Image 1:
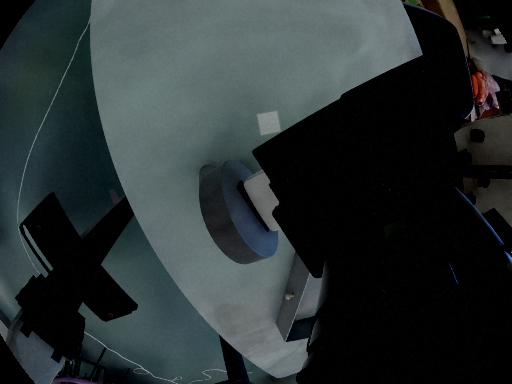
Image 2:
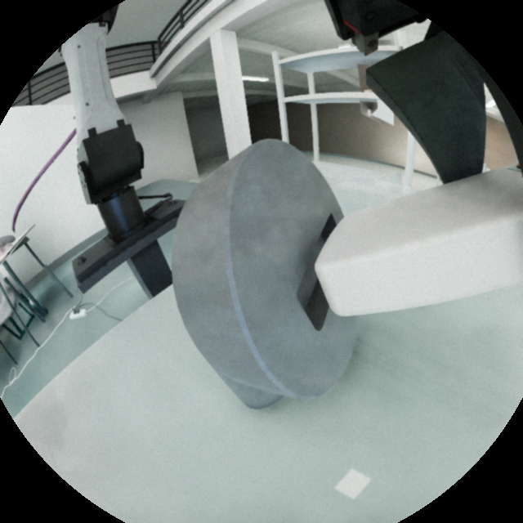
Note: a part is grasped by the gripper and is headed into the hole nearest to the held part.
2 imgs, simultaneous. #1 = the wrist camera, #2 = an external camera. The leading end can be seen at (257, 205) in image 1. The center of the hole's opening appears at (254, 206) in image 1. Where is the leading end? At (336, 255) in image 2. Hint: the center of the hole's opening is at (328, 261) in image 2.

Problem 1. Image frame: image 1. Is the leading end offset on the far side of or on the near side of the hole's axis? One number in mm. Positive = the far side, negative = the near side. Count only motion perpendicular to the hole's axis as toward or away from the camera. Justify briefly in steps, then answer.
Image 1: leading end at (257, 205), hole at (254, 206)
Image 2: leading end at (336, 255), hole at (328, 261)
Let g be the gap along the axis, d the offset away from image 1's camera, and s the offset downward in image 1
s ≈ 0.3 mm
In image 1 it looks 3.3 mm out along the axis: 0.93 g + 0.37 d = 3.3
In image 2 it looks -1.8 mm across the axis (down is positive): 0.99 d + 0.1 s = -1.8
Solving: g = 4.3 mm, d = -1.8 mm
Answer: -1.8
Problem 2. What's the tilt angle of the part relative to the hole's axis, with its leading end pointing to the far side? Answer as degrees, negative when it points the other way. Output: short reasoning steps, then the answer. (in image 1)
If it were straight, the part would be seen about 69° from end-on
It's seen about 68° from end-on
Its rear end leans 69 - 68 = 1° to the near side, so its leading end points to the far side
Answer: 1
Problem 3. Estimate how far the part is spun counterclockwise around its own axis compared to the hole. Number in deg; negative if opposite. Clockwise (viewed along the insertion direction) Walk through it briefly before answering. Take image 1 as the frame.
Across its leading end, its midline runs from (244, 182) to (270, 226)
Matched to the hole, that would run from (243, 184) to (270, 224)
So it's rolled about 9° clockwise
Answer: -9
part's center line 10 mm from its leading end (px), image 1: (266, 201)
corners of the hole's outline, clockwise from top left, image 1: (240, 178), (269, 221), (268, 233), (236, 188)
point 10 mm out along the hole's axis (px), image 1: (263, 202)
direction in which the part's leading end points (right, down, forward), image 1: [-0.84, 0.41, 0.36]
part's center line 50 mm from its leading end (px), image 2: (461, 223)
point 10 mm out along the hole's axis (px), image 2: (351, 256)
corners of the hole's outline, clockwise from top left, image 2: (330, 210), (344, 245), (319, 337), (293, 292)
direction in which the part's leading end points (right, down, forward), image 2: [-0.75, 0.20, 0.63]
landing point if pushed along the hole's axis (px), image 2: (326, 257)
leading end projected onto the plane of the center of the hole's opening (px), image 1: (254, 207)
